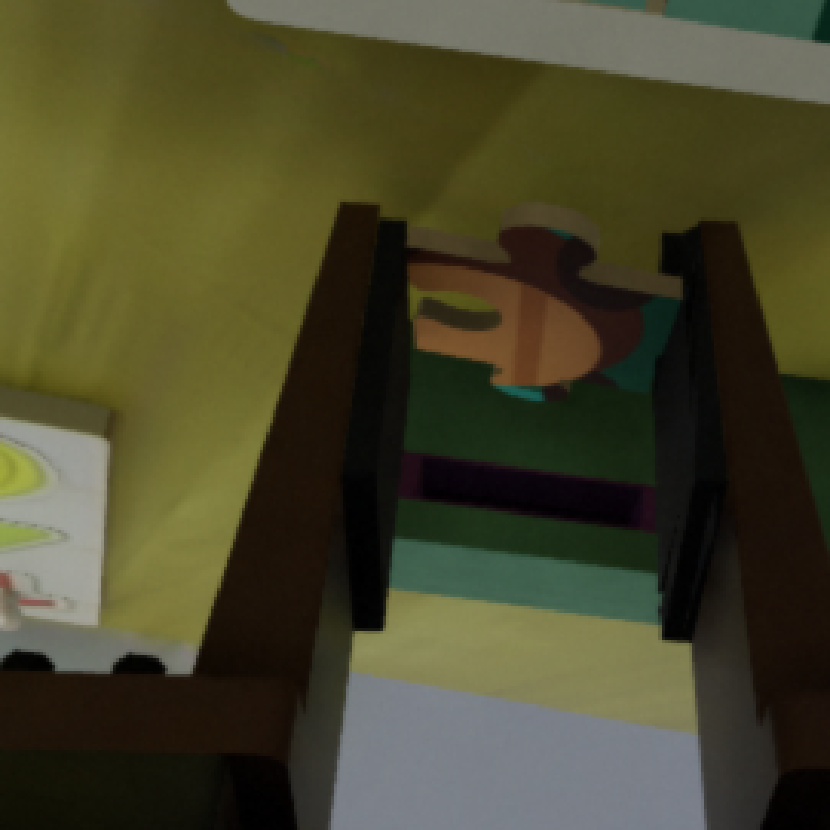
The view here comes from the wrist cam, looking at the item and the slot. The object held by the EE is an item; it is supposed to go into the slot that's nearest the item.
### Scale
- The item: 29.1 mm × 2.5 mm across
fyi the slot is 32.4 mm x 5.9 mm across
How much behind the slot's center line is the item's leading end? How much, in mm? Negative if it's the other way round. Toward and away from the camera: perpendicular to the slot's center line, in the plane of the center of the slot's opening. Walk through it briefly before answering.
Leading end at (530, 390), slot at (530, 492)
Gap along the axis ≈ 20.7 mm
Pushed straight in, it lands at (520, 441)
Its miss has a component of 47.8 px away from the viewer
Scale that way ≈ 6.63 px/mm
Offset = 47.8 / 6.63 = 7.2 mm
Answer: 7.2

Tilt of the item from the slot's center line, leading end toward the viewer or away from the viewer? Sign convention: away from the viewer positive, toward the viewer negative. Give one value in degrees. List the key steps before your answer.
If it were straight, the item would be seen about 21° from end-on
It's seen about 20° from end-on
Its tail end leans 21 - 20 = 1° toward the viewer, so its leading end points away from the viewer
Answer: 1

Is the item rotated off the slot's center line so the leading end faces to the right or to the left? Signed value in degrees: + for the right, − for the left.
1

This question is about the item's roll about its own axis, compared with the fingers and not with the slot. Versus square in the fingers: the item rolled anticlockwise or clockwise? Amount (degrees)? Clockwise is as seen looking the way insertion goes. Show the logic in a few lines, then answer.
Across its leading end, its midline runs from (502, 385) to (557, 396)
Square in the fingers, that would run from (502, 389) to (557, 392)
So it's rolled about 9° clockwise
Answer: 9° clockwise

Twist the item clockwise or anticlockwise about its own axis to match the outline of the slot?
anticlockwise

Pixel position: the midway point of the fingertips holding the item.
(534, 308)

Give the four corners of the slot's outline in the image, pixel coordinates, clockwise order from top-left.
(421, 457), (644, 488), (640, 527), (414, 496)

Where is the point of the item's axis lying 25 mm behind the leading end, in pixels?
(539, 316)

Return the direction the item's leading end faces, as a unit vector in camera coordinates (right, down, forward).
[-0.08, 0.38, 0.92]

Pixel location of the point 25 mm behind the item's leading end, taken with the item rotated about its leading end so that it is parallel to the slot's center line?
(544, 312)
